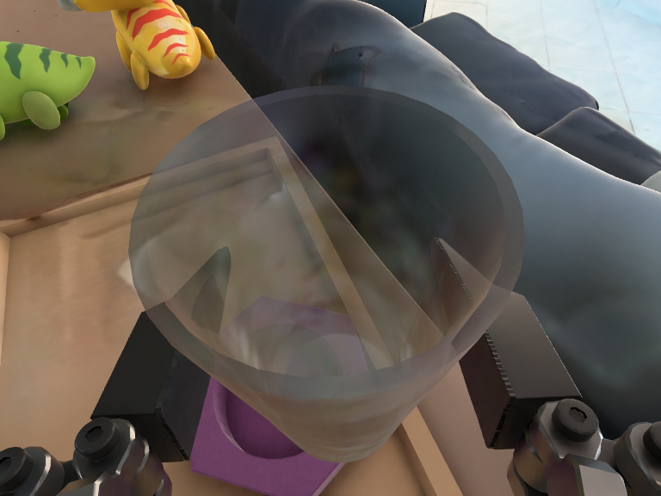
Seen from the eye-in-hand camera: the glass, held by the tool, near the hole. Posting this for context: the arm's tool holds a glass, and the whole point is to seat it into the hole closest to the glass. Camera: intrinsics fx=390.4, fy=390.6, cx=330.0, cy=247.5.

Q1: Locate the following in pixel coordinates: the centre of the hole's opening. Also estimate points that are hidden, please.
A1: x=279, y=384
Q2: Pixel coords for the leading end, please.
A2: x=339, y=392
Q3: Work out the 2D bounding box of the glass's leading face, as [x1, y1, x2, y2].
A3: [277, 332, 402, 462]
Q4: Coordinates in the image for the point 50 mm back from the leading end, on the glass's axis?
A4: x=336, y=358
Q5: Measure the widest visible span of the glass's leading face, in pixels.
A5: 130 px
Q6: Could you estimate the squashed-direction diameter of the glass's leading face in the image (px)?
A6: 124 px
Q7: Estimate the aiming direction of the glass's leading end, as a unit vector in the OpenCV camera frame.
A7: [0.04, 0.56, 0.83]
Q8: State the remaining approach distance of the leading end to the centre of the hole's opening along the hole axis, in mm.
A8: 3.0 mm
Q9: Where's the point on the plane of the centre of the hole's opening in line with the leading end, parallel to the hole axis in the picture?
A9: x=339, y=393
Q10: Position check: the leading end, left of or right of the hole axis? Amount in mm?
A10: right, 27.2 mm
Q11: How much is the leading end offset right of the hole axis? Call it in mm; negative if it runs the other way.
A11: +27.2
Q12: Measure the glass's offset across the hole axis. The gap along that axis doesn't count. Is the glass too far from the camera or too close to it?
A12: Too close to the camera, by 13.1 mm.
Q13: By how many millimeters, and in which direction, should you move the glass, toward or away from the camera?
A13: 13.1 mm away from the camera
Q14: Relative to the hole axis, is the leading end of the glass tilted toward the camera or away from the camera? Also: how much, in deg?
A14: away, 1 degree
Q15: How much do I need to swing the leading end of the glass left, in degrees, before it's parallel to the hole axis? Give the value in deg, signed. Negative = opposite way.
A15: +1
